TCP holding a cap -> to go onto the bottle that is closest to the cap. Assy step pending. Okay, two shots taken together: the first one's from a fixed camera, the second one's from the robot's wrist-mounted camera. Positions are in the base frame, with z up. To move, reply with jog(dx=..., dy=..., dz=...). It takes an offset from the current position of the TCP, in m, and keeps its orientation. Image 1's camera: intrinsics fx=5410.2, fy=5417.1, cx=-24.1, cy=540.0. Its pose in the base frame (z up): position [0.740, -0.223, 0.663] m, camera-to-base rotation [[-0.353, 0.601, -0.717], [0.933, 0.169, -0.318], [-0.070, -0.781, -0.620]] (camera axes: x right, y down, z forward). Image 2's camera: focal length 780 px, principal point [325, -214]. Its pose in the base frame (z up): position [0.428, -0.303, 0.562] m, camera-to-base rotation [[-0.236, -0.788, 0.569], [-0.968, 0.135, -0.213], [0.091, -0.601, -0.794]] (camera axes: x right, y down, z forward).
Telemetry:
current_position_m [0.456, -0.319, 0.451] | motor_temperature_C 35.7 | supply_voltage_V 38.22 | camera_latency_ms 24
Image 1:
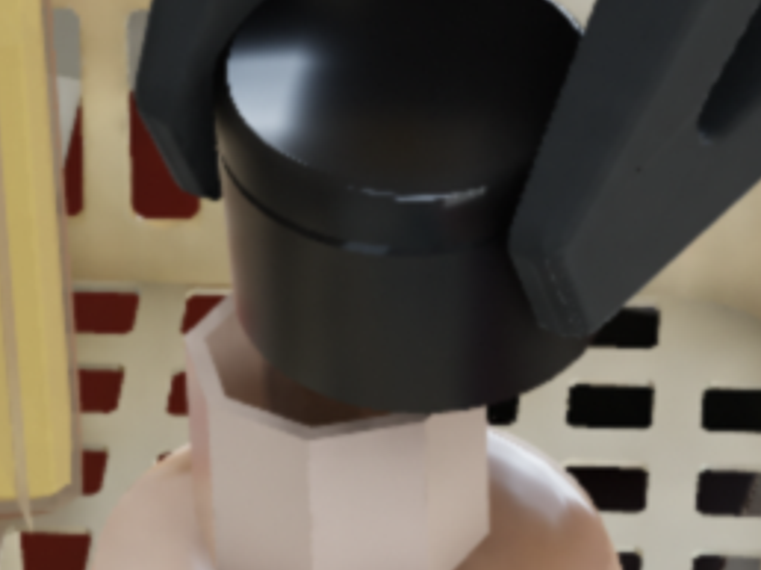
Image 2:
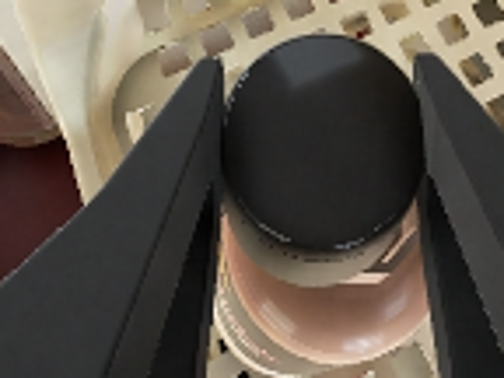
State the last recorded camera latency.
24 ms
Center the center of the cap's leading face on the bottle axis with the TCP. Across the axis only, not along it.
jog(dx=-0.002, dy=-0.007, dz=0.000)
